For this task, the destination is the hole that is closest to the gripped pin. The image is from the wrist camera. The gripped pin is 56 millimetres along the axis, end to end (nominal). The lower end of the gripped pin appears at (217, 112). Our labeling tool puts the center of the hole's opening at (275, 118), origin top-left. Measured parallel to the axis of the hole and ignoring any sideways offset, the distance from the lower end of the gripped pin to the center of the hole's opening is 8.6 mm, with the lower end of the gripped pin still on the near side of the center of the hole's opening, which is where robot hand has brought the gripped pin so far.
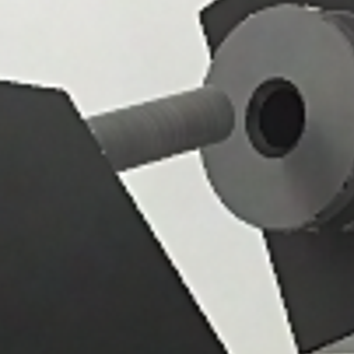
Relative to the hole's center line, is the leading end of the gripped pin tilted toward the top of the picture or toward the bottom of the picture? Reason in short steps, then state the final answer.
Leading end at (217, 112)
10 mm back along its center line: (150, 131)
If it were straight, that would be at (144, 107)
The difference has a component of 24.1 px toward the bottom of the picture
At about 10.16 px/mm, that's 24.1 / 10.16 = 2.4 mm
Its rear end leans asin(2.4 / 10) = 14° that way, so its leading end points toward the top of the picture
=> Up
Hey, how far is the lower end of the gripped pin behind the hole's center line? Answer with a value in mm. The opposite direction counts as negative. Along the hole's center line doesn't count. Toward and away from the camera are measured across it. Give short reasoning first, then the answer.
Leading end at (217, 112), hole at (275, 118)
Gap along the axis ≈ 8.6 mm
Pushed straight in, it lands at (277, 117)
Its miss has a component of 2.3 px toward the viewer
Scale that way ≈ 7.05 px/mm
Offset = 2.3 / 7.05 = 0.3 mm
=> -0.3
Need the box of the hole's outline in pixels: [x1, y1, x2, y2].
[249, 83, 301, 152]
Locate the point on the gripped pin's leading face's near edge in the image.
(240, 113)
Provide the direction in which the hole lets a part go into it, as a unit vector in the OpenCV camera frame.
[0.84, 0.03, 0.54]
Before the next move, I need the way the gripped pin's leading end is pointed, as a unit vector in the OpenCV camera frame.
[0.78, -0.21, 0.59]
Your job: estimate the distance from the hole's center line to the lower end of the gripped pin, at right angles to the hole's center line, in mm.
0.4
